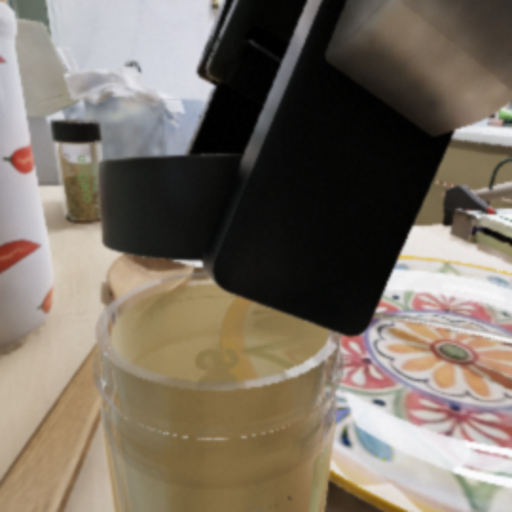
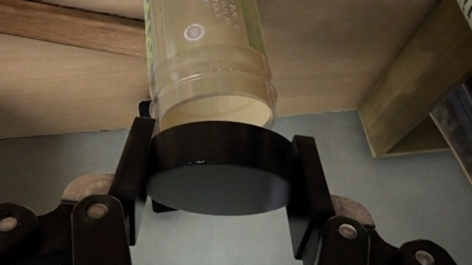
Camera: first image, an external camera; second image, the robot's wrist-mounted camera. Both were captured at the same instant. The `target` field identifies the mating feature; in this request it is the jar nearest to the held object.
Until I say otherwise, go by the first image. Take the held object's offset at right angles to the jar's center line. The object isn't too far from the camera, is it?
Yes, it is.
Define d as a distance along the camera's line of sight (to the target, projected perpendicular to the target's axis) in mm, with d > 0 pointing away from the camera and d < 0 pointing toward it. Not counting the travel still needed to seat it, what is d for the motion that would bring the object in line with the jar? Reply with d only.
-2.0
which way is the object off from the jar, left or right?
right
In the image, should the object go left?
Yes
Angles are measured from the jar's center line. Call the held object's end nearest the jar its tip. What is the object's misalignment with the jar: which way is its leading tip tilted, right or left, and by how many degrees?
Right, 2 degrees
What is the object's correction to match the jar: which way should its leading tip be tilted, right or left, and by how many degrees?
Left, 2 degrees
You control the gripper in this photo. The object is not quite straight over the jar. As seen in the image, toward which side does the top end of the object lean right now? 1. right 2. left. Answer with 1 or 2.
2
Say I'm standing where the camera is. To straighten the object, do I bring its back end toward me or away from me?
Toward
